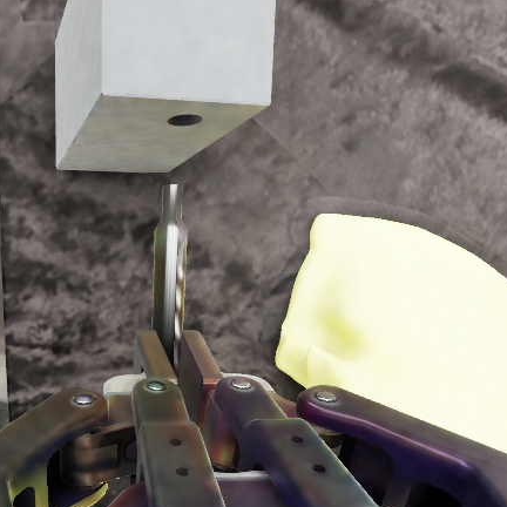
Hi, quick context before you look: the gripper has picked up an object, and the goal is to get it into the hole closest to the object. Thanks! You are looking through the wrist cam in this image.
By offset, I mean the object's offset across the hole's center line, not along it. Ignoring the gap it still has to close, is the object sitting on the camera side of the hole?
Yes

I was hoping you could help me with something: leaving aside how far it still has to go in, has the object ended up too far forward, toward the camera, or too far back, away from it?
forward

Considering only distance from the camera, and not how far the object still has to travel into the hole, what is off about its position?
It is too close to the camera

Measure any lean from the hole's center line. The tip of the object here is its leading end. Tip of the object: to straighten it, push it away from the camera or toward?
Away

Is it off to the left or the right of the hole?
left

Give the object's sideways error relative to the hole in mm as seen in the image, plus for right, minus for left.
-3.1 mm
